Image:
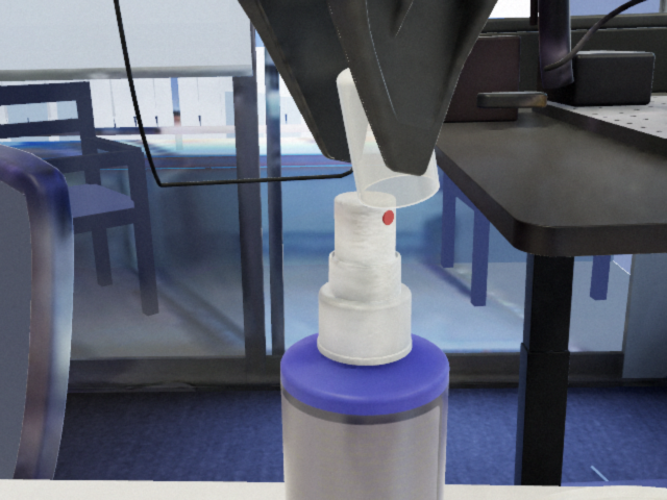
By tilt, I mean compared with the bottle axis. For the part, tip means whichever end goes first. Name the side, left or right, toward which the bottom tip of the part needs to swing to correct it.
left
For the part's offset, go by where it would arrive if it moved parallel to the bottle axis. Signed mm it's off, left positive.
-9.2 mm
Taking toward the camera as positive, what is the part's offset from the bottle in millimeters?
5.7 mm
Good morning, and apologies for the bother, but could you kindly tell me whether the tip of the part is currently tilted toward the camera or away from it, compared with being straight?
Away
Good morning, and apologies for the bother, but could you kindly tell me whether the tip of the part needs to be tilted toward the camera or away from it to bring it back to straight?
Toward
